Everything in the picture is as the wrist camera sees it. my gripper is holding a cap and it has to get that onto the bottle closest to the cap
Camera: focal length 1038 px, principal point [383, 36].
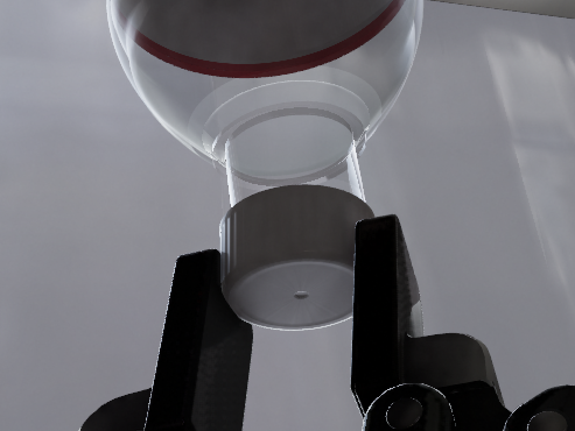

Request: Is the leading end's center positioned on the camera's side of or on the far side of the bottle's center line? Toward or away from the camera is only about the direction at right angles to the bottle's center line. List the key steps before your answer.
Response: Leading end at [298, 229], bottle at [290, 152]
Gap along the axis ≈ 15.6 mm
Pushed straight on, it lands at [287, 155]
Its miss has a component of 1.9 px away from the camera
Scale that way ≈ 2.93 px/mm
Offset = 1.9 / 2.93 = 0.6 mm
Final answer: far side
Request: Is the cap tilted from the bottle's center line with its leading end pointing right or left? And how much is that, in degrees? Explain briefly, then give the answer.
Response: Leading end at [298, 229]
10 mm back along its center line: [300, 280]
If it were straight, that would be at [305, 281]
The difference has a component of 4.9 px left
At about 5.93 px/mm, that's 4.9 / 5.93 = 0.8 mm
Its back end leans asin(0.8 / 10) = 5° that way, so its leading end points right
Final answer: 5° right
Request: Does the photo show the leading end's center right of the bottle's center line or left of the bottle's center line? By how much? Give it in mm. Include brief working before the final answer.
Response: Leading end at [298, 229], bottle at [290, 152]
Gap along the axis ≈ 15.6 mm
Pushed straight on, it lands at [287, 155]
Its miss has a component of 3.2 px left
Scale that way ≈ 5.44 px/mm
Offset = 3.2 / 5.44 = 0.6 mm
Final answer: 0.6 mm left
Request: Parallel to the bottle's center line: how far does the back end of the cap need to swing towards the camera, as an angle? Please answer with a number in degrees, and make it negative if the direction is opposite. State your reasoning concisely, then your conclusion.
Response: If it were straight, the cap would be seen about 61° from end-on
It's seen about 58° from end-on
Its back end leans 61 - 58 = 3° towards the camera, so its leading end points away from the camera
Final answer: -3
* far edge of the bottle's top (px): [296, 192]
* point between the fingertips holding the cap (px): [304, 273]
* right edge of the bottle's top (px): [367, 140]
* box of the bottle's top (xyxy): [211, 106, 366, 193]
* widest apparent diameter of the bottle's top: 156 px
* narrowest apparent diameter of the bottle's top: 84 px
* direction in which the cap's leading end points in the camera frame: [-0.10, -0.73, 0.67]
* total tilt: 6°
